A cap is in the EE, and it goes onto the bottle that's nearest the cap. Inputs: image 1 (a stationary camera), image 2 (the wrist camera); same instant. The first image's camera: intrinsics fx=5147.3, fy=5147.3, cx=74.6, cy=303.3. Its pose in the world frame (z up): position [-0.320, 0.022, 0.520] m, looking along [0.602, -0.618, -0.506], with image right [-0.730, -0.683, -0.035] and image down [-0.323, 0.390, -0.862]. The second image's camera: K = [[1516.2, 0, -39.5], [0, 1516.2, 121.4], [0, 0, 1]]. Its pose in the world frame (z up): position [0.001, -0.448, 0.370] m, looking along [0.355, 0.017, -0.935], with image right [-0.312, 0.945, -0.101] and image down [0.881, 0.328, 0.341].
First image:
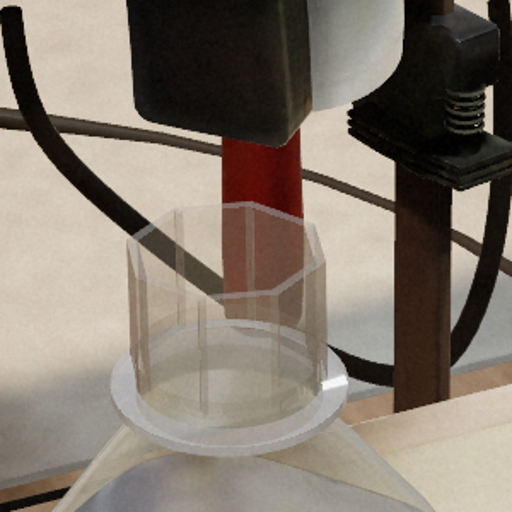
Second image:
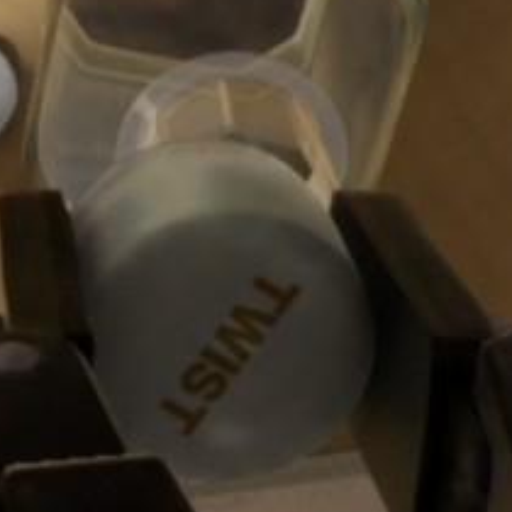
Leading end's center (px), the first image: (280, 41)
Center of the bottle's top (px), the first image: (225, 250)
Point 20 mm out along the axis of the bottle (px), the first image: (222, 114)
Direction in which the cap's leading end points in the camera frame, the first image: [0.01, 0.79, 0.61]
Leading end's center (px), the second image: (192, 273)
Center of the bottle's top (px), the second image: (239, 218)
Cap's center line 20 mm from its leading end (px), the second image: (221, 347)
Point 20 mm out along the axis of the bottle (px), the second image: (251, 286)
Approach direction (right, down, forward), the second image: [0.10, -0.34, 0.93]
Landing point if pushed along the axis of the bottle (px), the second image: (183, 179)
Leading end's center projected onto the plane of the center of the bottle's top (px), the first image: (283, 230)
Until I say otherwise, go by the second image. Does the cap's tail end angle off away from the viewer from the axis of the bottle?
No
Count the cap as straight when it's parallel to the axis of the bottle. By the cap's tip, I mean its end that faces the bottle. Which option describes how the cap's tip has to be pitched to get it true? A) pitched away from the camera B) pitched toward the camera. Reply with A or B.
B
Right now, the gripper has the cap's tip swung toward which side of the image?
Left
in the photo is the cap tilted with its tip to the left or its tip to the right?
left
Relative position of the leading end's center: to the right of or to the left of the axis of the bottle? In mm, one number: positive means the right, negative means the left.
-6.4
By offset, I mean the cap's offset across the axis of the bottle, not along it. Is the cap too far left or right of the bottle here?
left
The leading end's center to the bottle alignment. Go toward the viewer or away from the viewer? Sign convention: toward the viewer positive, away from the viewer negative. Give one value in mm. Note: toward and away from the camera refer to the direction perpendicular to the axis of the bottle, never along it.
-6.3
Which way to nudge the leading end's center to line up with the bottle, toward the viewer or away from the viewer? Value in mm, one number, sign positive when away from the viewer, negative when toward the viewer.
+6.3
